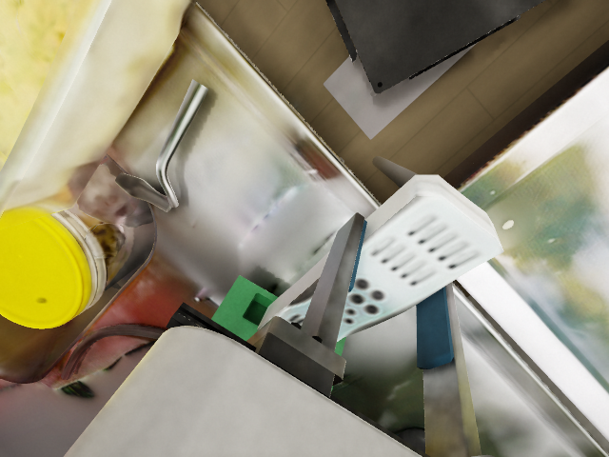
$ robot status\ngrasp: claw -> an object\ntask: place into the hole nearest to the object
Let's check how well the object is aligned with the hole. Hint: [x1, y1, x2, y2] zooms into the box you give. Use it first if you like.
[170, 177, 450, 457]
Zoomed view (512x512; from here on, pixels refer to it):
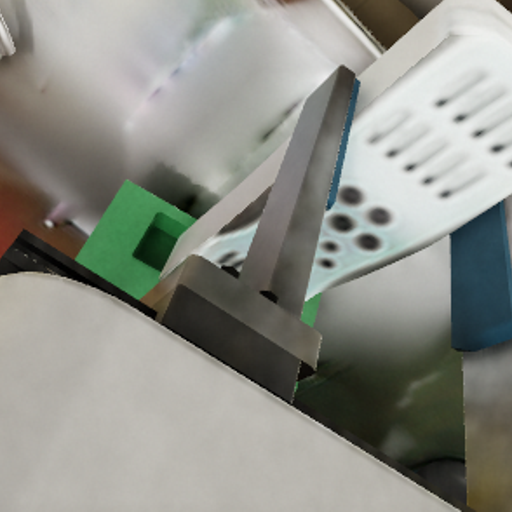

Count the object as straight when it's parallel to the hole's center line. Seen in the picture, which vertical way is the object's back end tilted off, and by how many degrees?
Up, 6°

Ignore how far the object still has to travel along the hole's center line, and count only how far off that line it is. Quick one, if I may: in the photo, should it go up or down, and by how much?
Up, 14.0 mm

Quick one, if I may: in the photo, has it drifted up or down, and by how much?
Down, 14.0 mm

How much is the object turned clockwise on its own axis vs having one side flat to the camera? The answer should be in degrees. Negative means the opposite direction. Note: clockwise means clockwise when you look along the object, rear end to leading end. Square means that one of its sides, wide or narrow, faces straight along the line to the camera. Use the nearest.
-31

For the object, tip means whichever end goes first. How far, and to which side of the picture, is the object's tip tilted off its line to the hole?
10° to the left

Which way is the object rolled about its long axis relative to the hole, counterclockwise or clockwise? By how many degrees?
1 degree counterclockwise

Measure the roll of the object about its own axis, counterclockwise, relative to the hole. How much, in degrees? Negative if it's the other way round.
+1
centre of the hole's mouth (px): [193, 260]
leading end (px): [216, 287]
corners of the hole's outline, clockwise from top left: [157, 209], [251, 263], [232, 313], [131, 255]
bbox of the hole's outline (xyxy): [131, 209, 251, 313]
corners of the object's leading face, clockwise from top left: [178, 235], [268, 294], [255, 341], [158, 280]
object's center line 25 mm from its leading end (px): [244, 267]
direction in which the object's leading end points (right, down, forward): [-0.54, 0.58, 0.61]
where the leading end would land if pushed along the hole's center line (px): [211, 291]
